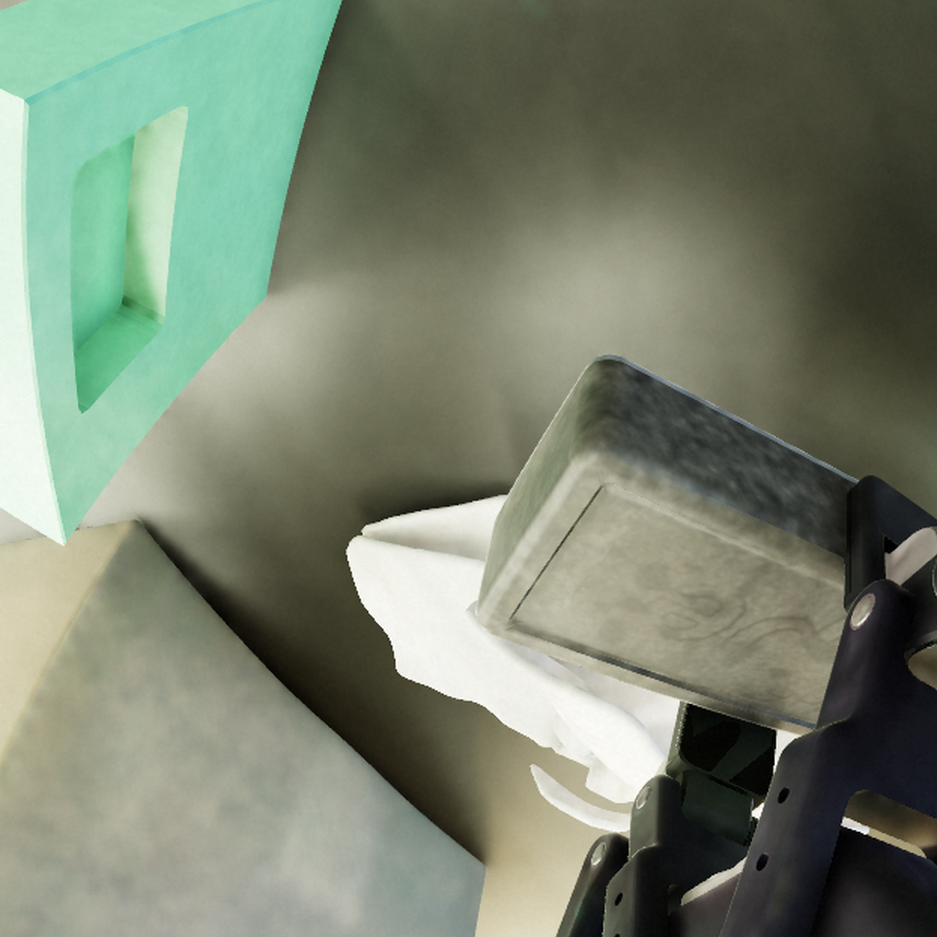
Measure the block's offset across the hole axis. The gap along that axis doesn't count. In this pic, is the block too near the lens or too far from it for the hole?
Too far
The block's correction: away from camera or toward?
Toward the camera.
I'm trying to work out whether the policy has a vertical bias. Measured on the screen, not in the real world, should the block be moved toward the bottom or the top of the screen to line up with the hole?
Top
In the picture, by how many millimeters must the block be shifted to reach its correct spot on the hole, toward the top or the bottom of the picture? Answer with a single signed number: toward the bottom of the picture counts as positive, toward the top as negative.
-5.7 mm
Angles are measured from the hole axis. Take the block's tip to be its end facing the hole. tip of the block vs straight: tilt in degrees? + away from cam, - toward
-5°
